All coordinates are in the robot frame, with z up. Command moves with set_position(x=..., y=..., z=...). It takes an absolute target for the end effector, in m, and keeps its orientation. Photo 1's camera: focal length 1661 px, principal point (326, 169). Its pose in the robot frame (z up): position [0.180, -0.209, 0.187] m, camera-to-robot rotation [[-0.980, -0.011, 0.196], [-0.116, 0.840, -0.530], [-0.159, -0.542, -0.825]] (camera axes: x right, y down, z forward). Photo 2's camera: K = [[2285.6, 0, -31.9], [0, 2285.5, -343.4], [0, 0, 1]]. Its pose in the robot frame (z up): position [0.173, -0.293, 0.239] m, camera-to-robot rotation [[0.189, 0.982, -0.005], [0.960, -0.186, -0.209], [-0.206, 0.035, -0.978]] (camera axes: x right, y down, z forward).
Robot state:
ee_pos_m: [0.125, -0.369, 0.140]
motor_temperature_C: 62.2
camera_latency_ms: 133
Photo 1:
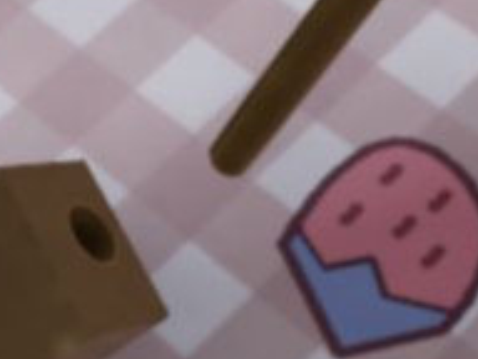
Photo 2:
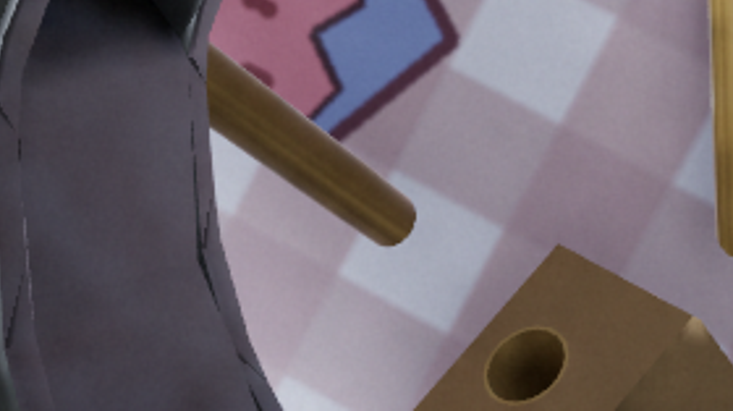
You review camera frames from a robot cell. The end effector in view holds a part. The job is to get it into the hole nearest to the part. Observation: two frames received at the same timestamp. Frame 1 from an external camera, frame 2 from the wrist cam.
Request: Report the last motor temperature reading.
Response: 62.2 C
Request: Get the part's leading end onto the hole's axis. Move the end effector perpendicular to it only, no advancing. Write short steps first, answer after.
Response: Now at [0.125, -0.369, 0.140]
Move by [0.002, 0.004, 0.006]
x: 0.125 + 0.002 = 0.127
y: -0.369 + 0.004 = -0.365
z: 0.140 + 0.006 = 0.146
Answer: set_position(x=0.127, y=-0.365, z=0.146)
